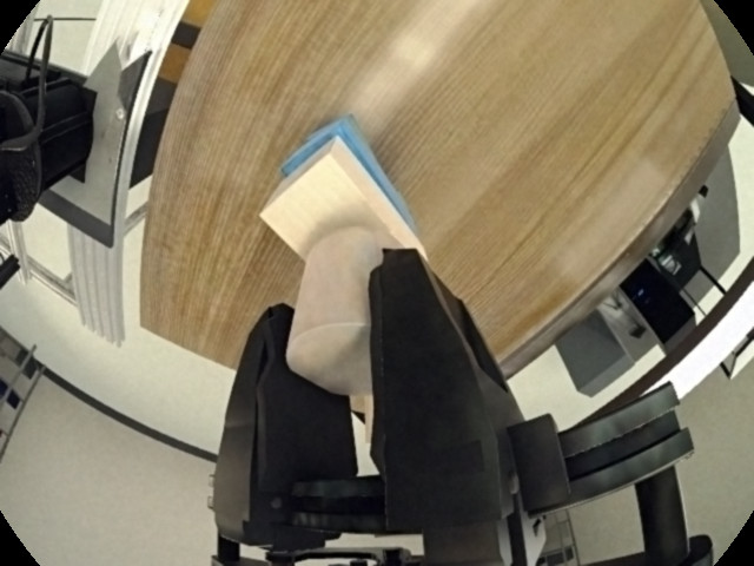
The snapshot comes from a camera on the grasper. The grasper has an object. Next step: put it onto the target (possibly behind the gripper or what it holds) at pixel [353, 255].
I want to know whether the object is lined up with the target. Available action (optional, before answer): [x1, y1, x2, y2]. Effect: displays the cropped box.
[210, 70, 590, 450]
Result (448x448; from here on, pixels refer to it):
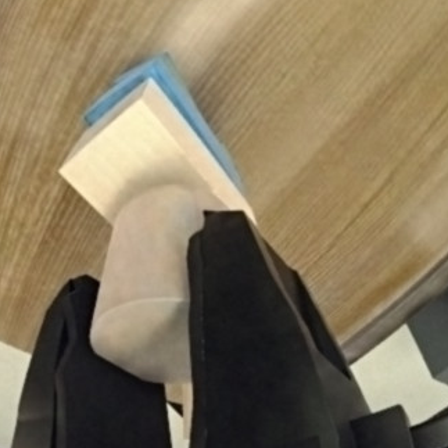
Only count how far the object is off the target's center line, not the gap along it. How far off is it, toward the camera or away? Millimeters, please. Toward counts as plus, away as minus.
+5 mm
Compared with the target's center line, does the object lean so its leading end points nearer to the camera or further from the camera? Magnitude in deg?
Nearer, 5°
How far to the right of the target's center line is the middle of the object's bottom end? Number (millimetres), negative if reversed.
+2
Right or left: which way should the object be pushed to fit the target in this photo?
It should be pushed to the left.
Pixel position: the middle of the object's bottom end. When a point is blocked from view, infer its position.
[175, 235]
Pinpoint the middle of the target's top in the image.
[169, 218]
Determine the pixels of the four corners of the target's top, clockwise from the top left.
[54, 169], [141, 98], [269, 261], [190, 302]
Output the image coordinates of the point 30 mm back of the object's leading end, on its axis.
[171, 350]
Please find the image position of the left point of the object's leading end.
[114, 232]
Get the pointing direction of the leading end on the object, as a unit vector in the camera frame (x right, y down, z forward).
[-0.01, -0.69, 0.72]
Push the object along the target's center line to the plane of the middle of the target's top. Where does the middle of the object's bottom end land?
[176, 202]
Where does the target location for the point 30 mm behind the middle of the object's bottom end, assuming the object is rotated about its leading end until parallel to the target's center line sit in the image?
[173, 341]
